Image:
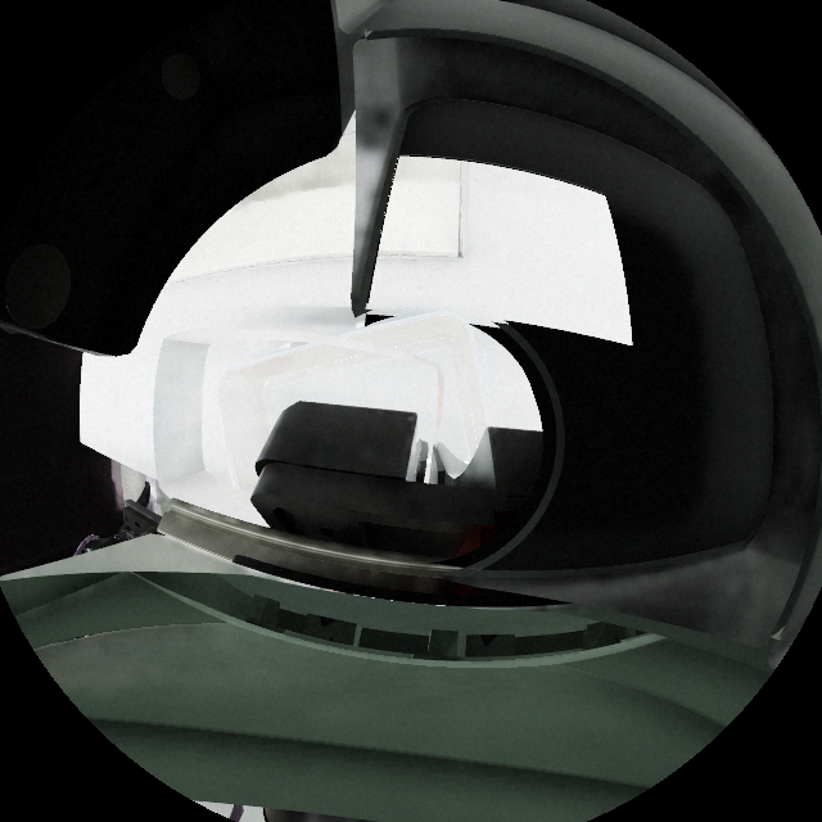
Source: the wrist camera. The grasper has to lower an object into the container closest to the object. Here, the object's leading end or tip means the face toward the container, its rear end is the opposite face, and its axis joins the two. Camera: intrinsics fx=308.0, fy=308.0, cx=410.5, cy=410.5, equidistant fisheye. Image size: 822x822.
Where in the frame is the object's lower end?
(297, 428)

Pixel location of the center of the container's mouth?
(337, 430)

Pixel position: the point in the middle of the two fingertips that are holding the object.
(429, 439)

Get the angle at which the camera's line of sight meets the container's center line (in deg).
22°

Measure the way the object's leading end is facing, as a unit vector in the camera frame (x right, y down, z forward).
[0.13, -0.09, 0.99]

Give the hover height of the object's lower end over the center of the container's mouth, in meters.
0.006 m

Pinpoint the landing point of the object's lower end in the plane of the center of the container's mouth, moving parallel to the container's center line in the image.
(301, 427)

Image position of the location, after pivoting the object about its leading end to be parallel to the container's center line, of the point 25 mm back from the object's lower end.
(277, 432)

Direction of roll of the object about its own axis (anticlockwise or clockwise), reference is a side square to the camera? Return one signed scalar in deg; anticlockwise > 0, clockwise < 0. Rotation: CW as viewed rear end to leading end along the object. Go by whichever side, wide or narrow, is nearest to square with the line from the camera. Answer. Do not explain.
-24

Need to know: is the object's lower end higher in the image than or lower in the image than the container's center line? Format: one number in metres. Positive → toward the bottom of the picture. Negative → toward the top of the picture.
-0.007

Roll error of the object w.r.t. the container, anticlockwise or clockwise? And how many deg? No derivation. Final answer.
clockwise, 19°

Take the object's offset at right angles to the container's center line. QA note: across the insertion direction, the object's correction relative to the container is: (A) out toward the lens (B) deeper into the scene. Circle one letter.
A

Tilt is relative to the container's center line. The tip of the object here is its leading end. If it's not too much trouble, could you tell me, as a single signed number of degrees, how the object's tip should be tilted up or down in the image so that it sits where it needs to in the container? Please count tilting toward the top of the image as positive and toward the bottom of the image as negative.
-2°

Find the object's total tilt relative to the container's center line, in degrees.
2°
